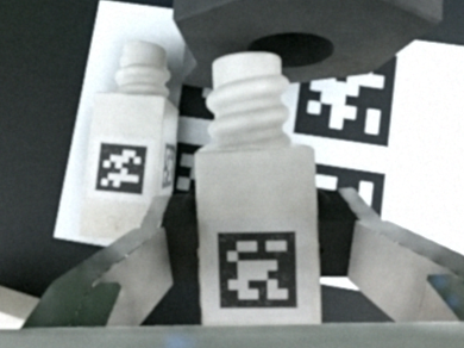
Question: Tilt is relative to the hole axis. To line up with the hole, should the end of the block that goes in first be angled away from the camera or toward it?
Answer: away
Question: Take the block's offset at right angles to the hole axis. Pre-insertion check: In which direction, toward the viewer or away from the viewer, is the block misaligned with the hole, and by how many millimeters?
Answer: Toward the viewer, 3.1 mm
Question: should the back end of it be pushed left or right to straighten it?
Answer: left
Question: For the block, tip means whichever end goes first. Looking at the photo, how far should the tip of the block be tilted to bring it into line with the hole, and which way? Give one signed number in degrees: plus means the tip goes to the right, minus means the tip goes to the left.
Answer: 6°
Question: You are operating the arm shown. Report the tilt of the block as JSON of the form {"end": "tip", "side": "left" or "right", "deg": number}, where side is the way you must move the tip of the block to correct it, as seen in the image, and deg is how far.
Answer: {"end": "tip", "side": "right", "deg": 6}
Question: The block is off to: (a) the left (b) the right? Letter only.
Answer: a
